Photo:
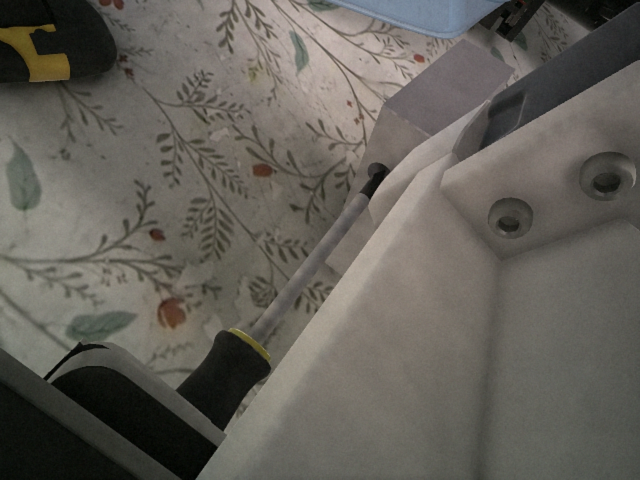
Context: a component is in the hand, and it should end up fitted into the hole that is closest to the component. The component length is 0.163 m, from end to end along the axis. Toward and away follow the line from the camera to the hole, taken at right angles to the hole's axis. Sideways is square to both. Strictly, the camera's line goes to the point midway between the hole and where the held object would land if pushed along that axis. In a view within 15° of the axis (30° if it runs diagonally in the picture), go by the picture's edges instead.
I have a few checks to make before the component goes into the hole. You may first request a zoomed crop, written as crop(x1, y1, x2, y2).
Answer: crop(350, 120, 450, 220)
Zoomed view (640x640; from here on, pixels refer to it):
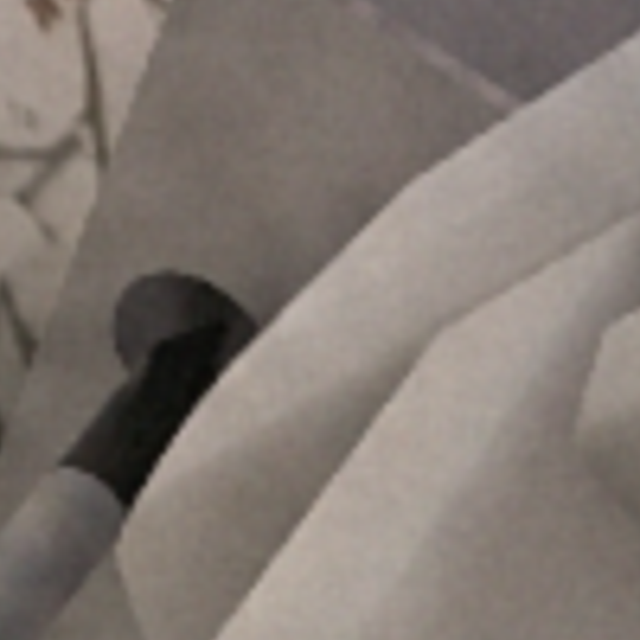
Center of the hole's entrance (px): [191, 352]
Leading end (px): [220, 326]
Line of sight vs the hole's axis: 47°
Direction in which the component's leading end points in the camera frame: [0.56, -0.71, 0.42]
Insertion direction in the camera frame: [0.60, -0.59, 0.54]
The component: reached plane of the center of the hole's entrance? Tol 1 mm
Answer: Yes
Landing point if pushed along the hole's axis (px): [229, 318]
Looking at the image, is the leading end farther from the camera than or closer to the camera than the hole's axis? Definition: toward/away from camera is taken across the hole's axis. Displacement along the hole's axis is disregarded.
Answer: Closer
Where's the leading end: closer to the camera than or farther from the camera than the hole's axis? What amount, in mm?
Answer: Closer, 4 mm
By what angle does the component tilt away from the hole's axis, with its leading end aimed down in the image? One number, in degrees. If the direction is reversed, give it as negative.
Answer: -7
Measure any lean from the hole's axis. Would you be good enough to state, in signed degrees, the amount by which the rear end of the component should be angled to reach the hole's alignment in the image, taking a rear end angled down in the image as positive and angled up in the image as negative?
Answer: -7°
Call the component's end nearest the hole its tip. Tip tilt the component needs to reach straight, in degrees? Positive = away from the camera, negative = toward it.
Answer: +8°
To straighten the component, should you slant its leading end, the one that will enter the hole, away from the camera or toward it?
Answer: away
